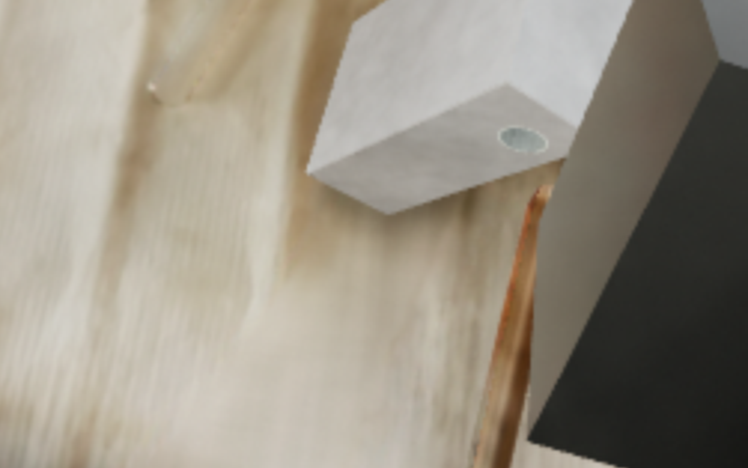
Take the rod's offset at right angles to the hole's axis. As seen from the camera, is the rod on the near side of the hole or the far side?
near
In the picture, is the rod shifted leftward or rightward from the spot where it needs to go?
It's shifted rightward.
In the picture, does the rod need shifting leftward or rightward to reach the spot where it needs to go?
It needs shifting leftward.
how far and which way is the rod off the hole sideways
8 mm right
